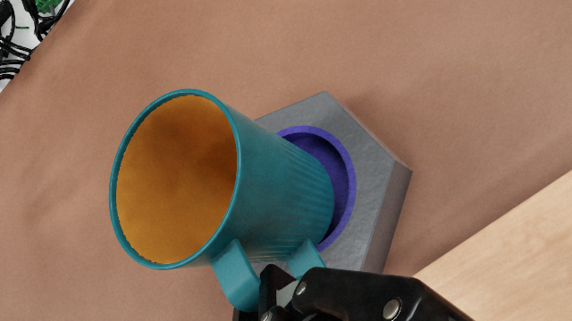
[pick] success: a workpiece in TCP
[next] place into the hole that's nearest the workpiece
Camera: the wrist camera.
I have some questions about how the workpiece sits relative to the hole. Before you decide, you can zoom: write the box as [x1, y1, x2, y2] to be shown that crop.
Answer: [120, 1, 440, 321]
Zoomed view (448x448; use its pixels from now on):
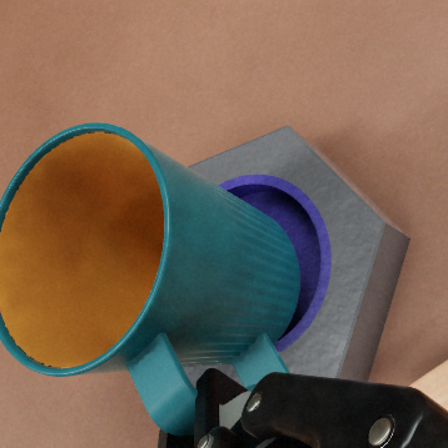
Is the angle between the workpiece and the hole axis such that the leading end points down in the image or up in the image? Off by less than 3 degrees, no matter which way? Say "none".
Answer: none
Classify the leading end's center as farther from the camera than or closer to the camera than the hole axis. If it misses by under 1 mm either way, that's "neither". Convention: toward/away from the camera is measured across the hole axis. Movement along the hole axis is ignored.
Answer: Farther
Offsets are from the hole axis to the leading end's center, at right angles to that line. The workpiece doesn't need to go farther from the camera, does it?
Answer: No, it doesn't.
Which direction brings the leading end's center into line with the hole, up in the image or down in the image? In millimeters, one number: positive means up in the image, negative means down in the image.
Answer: 9.5
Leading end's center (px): (231, 284)
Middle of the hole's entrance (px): (243, 265)
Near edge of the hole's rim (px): (317, 285)
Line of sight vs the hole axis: 33 degrees
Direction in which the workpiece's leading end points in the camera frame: [0.53, 0.21, 0.82]
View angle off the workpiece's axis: 33 degrees
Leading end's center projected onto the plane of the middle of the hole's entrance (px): (232, 284)
